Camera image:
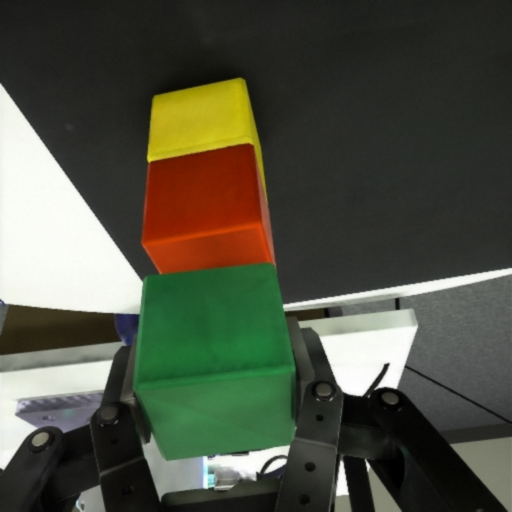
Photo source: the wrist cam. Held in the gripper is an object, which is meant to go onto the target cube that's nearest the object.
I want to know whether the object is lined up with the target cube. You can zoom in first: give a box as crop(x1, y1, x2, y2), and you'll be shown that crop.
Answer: crop(30, 180, 340, 490)
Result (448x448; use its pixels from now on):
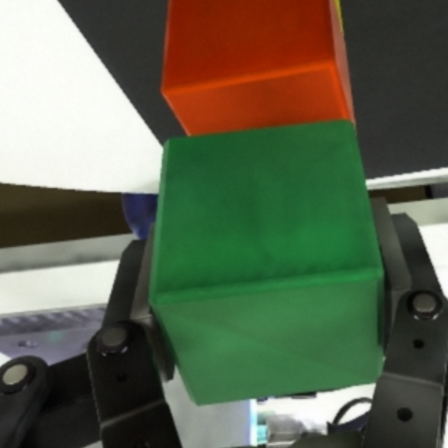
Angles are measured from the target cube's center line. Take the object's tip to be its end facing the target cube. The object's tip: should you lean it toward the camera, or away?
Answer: toward
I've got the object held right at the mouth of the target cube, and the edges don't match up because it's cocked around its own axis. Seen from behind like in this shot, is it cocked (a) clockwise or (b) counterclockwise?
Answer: a
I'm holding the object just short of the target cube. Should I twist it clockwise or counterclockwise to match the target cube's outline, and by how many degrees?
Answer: Counterclockwise, 8 degrees.
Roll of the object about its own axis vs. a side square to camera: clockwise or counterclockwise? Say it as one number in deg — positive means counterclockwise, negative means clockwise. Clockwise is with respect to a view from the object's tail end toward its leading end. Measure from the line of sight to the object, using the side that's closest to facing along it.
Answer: 4
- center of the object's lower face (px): x=269, y=187
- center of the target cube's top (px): x=267, y=128
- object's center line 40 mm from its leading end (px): x=275, y=310
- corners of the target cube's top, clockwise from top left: x=160, y=93, x=333, y=64, x=357, y=156, x=213, y=179
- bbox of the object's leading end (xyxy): [164, 114, 356, 249]
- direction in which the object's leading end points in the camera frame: [-0.10, -0.66, 0.74]
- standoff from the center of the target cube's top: 20.2 mm
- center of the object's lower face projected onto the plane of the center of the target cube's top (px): x=267, y=128
